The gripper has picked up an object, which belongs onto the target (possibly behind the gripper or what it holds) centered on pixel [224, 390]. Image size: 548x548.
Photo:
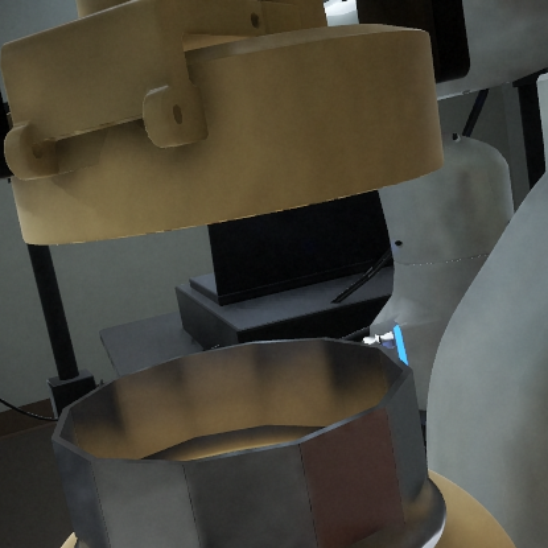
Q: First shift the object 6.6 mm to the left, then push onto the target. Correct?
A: Yes. It's already straight, so go ahead.
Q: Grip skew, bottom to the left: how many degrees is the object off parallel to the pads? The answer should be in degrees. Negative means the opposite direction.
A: 1
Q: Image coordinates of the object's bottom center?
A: (226, 202)
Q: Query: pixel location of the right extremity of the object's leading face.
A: (437, 163)
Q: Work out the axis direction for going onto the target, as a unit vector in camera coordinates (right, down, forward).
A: [0.21, 0.96, 0.19]
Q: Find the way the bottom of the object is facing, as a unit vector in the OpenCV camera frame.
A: [0.19, 0.96, 0.19]
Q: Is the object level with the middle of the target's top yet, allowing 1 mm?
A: no
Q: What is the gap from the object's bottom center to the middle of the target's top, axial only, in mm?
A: 32.4 mm
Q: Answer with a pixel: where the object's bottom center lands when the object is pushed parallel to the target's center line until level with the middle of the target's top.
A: (260, 383)
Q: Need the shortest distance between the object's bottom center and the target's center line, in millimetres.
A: 6.6 mm
